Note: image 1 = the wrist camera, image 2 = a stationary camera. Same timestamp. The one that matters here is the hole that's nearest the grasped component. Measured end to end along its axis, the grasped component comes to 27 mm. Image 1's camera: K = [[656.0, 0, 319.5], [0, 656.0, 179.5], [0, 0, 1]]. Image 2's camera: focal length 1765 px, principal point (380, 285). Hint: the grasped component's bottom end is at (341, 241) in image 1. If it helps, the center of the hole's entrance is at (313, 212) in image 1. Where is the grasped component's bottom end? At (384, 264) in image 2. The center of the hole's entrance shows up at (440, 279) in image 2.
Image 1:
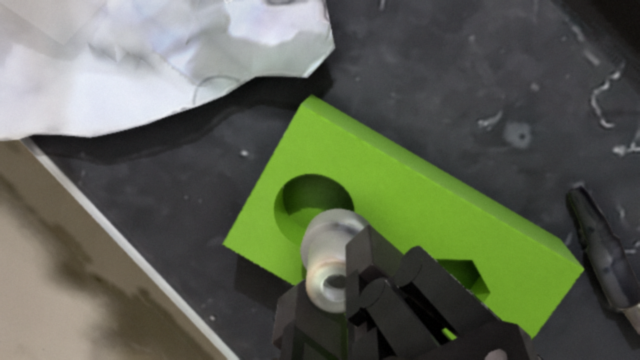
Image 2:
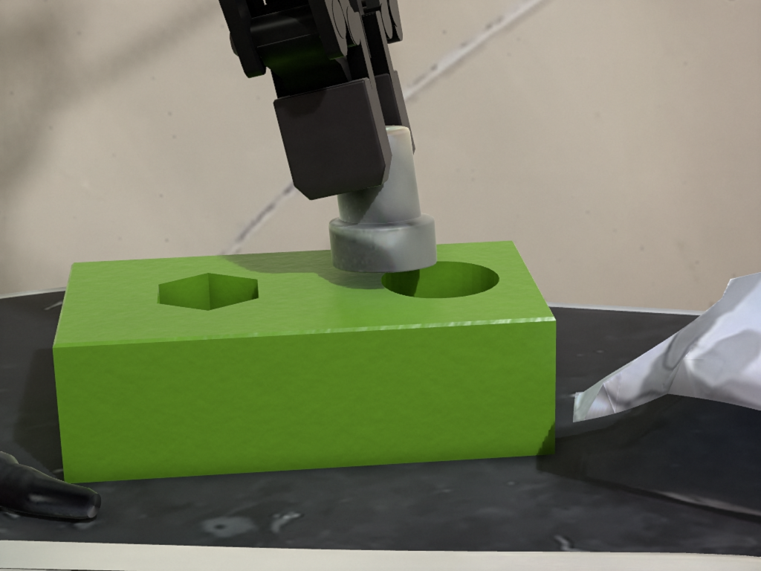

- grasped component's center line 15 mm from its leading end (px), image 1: (333, 266)
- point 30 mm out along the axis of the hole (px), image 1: (300, 247)
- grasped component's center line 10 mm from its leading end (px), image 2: (382, 213)
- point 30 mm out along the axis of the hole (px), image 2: (438, 129)
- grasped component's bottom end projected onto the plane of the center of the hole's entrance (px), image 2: (384, 278)
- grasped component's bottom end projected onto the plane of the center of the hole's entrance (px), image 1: (341, 237)
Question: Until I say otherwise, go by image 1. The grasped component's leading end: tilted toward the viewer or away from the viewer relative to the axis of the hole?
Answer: toward
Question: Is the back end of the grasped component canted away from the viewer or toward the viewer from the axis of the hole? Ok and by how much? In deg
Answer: 8.3° away
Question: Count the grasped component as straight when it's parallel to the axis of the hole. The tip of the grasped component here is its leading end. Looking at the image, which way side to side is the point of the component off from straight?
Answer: Right
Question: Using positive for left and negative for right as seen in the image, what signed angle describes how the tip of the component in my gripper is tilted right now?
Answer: -2.0°
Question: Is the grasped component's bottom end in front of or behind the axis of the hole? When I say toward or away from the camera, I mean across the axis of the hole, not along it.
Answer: behind
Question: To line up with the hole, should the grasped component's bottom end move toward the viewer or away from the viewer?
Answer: toward
